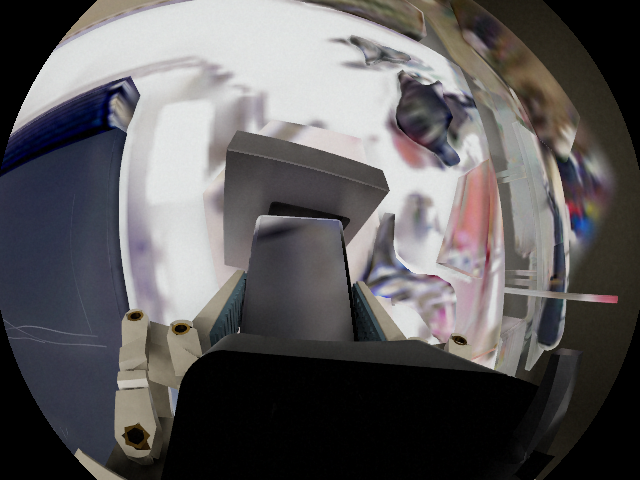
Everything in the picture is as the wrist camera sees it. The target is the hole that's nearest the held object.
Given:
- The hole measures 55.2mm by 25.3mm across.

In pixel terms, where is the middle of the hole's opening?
(307, 221)
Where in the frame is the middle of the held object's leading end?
(298, 228)
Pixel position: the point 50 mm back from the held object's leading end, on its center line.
(298, 297)
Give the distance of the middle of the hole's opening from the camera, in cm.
15.5 cm
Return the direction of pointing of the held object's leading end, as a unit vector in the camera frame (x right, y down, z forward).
[-0.05, -0.76, 0.64]
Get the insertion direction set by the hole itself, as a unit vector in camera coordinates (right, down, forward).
[-0.02, -0.81, 0.58]
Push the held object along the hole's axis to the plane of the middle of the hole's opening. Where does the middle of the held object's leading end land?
(299, 220)
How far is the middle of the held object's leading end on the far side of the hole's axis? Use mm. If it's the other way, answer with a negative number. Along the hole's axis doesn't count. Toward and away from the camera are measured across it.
-0.5
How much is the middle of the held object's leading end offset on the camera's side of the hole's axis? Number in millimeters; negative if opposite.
0.5
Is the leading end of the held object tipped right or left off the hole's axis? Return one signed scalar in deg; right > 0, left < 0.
-1
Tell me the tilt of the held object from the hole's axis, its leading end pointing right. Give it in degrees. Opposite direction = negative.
-1
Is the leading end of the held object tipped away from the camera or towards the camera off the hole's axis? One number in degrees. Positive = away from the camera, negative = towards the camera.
5
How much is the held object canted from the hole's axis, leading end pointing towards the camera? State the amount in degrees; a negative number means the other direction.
-5
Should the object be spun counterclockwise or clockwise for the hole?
Clockwise
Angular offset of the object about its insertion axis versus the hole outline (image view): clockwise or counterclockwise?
counterclockwise
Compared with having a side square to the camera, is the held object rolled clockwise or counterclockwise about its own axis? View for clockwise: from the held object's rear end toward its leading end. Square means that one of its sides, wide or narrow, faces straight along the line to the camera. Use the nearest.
Clockwise
